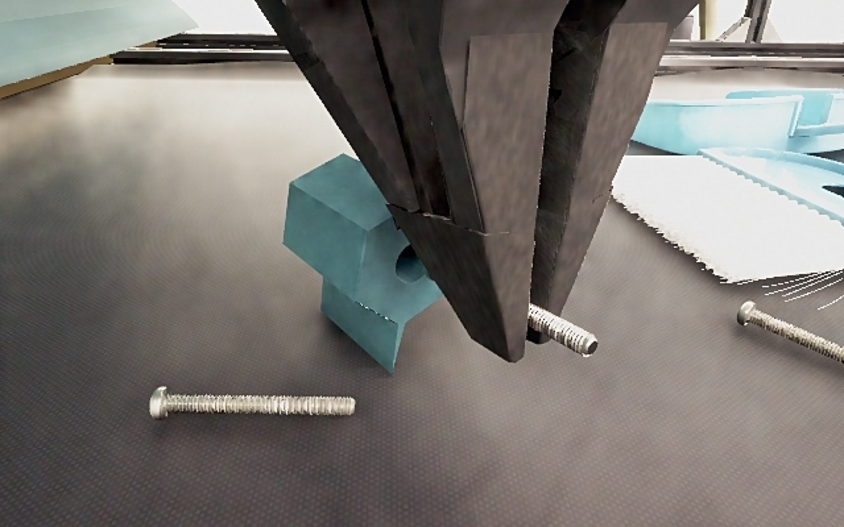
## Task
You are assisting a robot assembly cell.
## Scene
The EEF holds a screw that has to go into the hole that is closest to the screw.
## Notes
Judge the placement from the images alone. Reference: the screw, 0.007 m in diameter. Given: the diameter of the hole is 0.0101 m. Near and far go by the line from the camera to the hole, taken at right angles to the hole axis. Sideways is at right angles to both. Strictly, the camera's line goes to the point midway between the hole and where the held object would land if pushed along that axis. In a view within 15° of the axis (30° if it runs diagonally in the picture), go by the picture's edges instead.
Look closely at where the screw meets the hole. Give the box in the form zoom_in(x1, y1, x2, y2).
zoom_in(360, 180, 500, 320)
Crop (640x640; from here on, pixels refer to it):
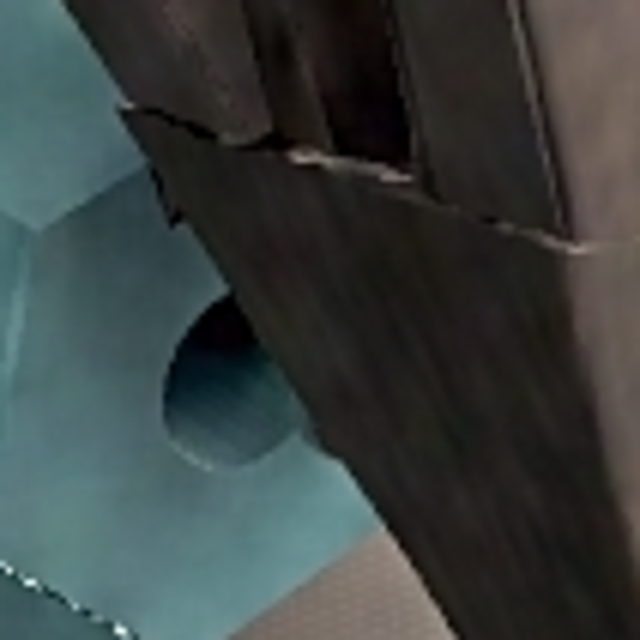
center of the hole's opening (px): (246, 376)
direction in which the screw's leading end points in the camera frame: [-0.60, -0.33, 0.73]
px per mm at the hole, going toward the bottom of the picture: 20.3
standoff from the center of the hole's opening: 5.0 mm
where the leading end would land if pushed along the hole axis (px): (269, 339)
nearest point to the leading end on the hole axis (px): (309, 415)

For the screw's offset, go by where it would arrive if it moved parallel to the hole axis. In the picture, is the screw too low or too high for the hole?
It's too high in the picture.

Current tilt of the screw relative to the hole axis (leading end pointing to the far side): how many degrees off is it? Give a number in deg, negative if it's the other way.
2.5

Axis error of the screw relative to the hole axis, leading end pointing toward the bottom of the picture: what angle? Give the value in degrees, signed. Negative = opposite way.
2.1
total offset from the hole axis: 2.1 mm
